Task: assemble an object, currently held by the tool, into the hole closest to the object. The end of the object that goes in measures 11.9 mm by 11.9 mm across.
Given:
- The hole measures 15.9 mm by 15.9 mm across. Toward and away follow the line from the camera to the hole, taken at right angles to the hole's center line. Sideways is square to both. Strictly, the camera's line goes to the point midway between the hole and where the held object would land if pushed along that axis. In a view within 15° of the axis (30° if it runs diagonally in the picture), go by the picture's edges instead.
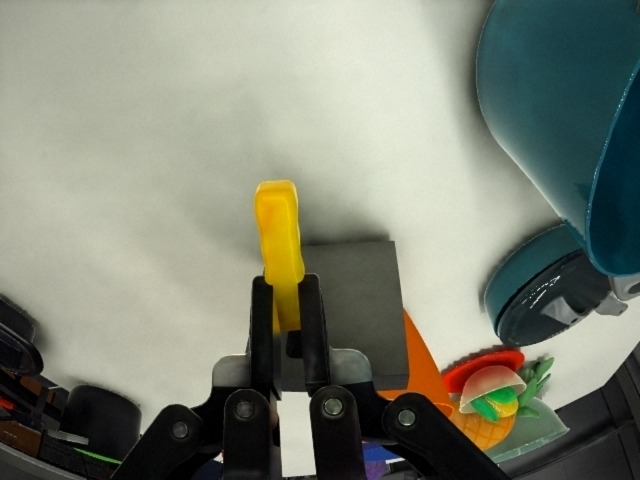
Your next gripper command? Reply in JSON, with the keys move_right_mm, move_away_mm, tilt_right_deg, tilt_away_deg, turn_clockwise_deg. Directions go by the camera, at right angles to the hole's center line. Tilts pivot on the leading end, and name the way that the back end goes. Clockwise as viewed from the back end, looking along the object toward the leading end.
{"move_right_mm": 2.2, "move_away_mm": 2.4, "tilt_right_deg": -10, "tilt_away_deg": -10, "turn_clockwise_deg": 8}
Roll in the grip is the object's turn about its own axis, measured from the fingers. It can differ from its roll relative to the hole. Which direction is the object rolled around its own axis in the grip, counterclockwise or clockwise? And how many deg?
Clockwise, 1°
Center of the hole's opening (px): [305, 341]
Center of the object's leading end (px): [291, 322]
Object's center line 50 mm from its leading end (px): [276, 195]
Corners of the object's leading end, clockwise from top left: [277, 313], [305, 311], [306, 332], [276, 333]
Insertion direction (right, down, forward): [0.15, 0.73, 0.67]
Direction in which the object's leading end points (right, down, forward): [0.04, 0.87, 0.50]
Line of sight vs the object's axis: 46°
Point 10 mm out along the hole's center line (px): [300, 329]
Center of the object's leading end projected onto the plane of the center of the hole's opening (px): [301, 348]
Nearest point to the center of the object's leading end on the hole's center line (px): [295, 315]
